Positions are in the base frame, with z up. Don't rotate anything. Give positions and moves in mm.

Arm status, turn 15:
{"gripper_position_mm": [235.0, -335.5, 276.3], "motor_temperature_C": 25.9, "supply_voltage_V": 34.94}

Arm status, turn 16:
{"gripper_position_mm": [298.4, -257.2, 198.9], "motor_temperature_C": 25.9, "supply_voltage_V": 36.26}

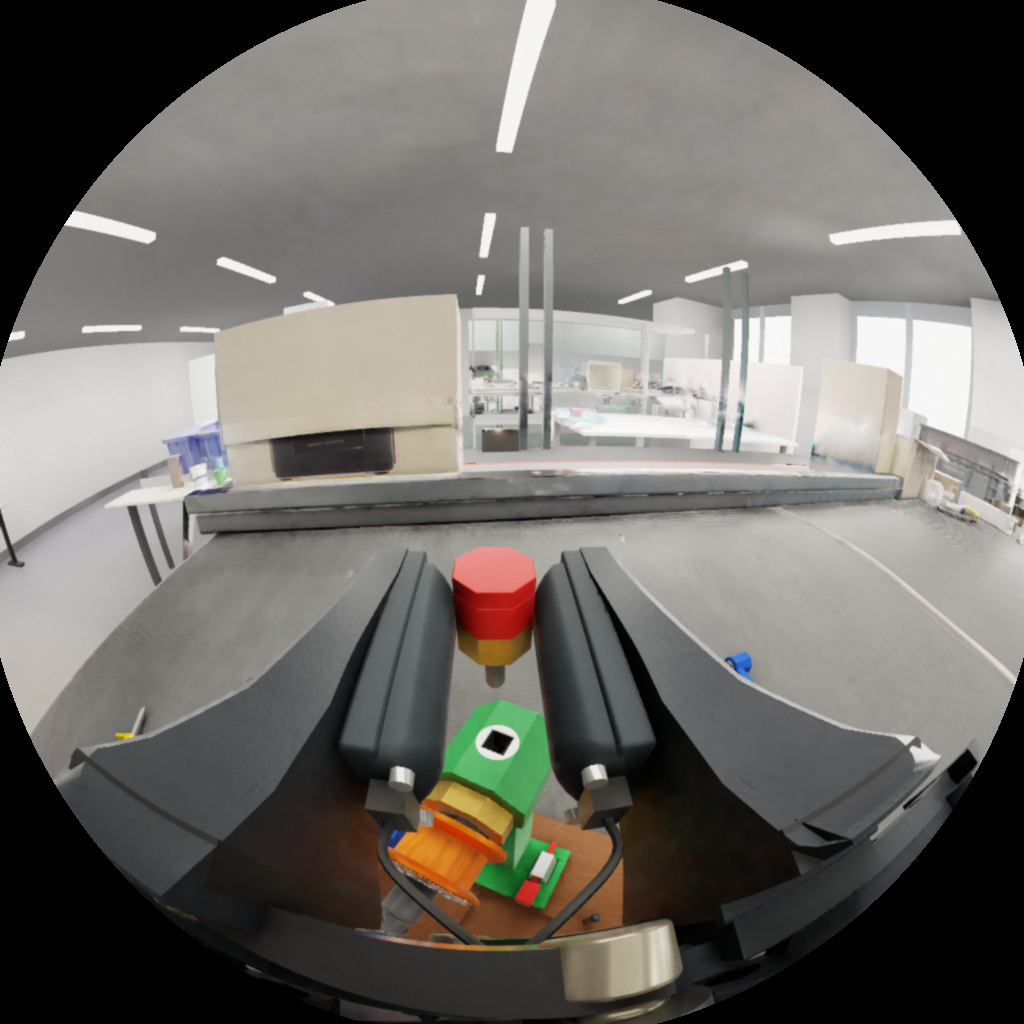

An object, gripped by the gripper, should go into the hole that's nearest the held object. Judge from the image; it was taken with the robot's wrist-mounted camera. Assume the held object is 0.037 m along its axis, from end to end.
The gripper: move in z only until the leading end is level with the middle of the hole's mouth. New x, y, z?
[298.4, -257.2, 174.3]
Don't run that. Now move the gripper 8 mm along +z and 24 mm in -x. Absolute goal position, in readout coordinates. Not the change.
[274.4, -257.2, 206.9]
